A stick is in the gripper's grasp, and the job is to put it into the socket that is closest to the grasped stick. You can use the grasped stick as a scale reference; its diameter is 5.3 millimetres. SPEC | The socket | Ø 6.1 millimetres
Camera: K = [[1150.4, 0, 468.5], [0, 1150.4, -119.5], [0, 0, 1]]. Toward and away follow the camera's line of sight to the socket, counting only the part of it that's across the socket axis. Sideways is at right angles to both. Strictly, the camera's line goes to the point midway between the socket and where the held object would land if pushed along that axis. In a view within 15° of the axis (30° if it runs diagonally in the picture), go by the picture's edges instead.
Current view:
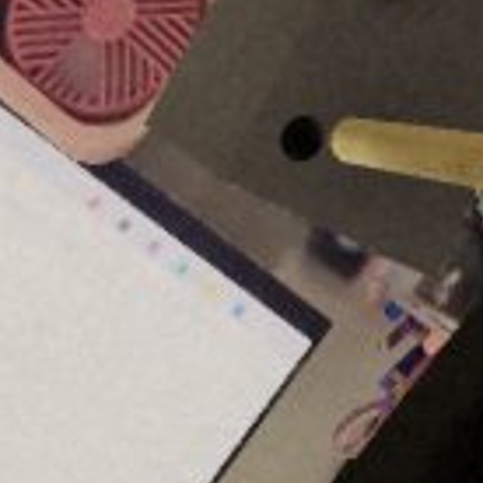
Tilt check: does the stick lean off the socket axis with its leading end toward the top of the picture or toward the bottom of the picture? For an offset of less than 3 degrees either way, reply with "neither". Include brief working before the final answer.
Leading end at (348, 139)
20 mm back along its center line: (427, 152)
If it were straight, that would be at (423, 175)
The difference has a component of 22.8 px toward the top of the picture
At about 9.36 px/mm, that's 22.8 / 9.36 = 2.4 mm
Its rear end leans asin(2.4 / 20) = 7° that way, so its leading end points toward the bottom of the picture
So: down
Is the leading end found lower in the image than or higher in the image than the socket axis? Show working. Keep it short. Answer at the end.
Leading end at (348, 139), socket at (302, 138)
Gap along the axis ≈ 13.7 mm
Pushed straight in, it lands at (307, 119)
Its miss has a component of 19.3 px toward the top of the picture
Scale that way ≈ 7.66 px/mm
Offset = 19.3 / 7.66 = 2.5 mm
So: higher
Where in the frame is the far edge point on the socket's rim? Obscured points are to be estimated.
(321, 147)
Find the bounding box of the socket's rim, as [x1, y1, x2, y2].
[280, 115, 324, 161]
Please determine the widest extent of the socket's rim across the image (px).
48
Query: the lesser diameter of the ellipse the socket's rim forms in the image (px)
41
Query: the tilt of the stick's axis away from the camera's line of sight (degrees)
26
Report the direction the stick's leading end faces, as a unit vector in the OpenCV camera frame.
[-0.52, 0.12, 0.84]
